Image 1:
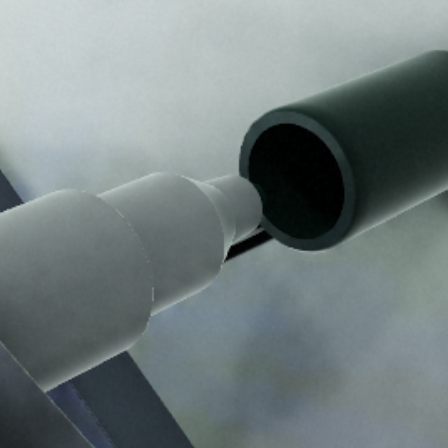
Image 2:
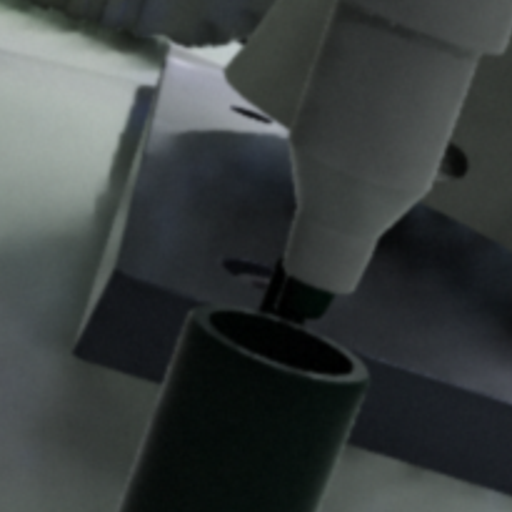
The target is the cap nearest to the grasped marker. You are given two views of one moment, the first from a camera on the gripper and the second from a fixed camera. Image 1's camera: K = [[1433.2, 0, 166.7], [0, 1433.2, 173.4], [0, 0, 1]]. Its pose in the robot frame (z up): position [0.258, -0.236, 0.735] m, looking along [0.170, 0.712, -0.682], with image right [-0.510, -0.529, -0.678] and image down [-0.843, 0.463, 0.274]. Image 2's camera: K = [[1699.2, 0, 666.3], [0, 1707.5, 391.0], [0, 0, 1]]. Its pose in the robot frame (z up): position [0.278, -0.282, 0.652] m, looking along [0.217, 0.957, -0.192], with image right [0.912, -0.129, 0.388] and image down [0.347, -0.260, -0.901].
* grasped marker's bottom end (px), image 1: [258, 194]
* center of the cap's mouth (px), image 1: [295, 181]
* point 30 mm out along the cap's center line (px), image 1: [112, 263]
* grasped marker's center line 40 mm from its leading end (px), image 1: [17, 303]
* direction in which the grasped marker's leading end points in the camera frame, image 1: [0.63, -0.25, 0.74]
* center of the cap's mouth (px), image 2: [281, 343]
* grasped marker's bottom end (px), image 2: [304, 316]
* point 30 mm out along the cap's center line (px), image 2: [397, 37]
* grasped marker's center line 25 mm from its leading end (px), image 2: [393, 68]
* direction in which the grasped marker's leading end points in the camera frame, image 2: [-0.38, 0.88, 0.27]
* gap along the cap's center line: 2.2 mm
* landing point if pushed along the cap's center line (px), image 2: [296, 337]
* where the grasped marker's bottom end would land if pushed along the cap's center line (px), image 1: [270, 189]

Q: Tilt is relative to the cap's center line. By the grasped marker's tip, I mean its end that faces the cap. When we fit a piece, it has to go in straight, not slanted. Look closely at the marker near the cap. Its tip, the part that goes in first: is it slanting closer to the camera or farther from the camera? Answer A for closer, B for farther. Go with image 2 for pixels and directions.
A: B

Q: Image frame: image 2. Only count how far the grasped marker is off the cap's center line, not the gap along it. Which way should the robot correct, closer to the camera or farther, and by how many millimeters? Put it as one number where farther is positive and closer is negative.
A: -4.0 mm

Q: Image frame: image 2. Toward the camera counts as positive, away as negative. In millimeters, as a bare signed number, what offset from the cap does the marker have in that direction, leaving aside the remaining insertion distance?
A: -4.0

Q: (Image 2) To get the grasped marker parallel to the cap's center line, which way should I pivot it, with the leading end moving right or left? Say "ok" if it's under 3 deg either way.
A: ok

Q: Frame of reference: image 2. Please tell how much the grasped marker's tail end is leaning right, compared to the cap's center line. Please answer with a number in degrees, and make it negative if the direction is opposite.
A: -1

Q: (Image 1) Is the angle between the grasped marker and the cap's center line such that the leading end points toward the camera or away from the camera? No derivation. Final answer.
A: away
